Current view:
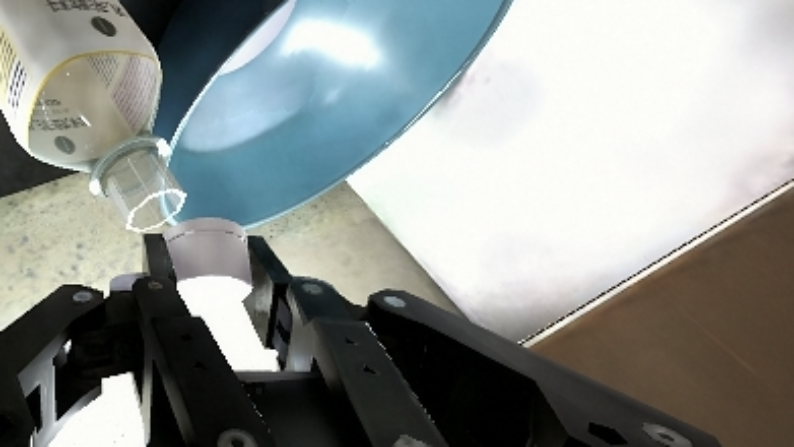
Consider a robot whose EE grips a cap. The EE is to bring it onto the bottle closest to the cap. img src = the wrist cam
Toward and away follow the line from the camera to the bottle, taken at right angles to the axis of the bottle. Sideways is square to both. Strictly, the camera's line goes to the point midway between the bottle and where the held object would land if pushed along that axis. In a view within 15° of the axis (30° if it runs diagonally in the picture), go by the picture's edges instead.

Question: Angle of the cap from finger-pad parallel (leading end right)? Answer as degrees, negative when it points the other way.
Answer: 0
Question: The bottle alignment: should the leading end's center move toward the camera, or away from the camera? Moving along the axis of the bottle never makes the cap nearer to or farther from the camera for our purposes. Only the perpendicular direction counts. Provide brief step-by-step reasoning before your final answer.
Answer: Leading end at (202, 239), bottle at (155, 211)
Gap along the axis ≈ 15.5 mm
Pushed straight on, it lands at (180, 205)
Its miss has a component of 8.1 px away from the camera
Scale that way ≈ 1.23 px/mm
Offset = 8.1 / 1.23 = 6.6 mm
Answer: toward
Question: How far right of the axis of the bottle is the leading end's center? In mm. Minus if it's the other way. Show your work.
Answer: Leading end at (202, 239), bottle at (155, 211)
Gap along the axis ≈ 15.5 mm
Pushed straight on, it lands at (180, 205)
Its miss has a component of 24.0 px right
Scale that way ≈ 2.83 px/mm
Offset = 24.0 / 2.83 = 8.5 mm
Answer: +8.5
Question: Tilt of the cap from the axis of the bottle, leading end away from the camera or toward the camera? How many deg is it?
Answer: away, 11°
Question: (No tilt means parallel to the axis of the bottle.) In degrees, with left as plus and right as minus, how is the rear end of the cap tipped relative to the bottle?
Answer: +24°
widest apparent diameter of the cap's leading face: 86 px
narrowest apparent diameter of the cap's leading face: 42 px
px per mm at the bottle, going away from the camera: 1.3
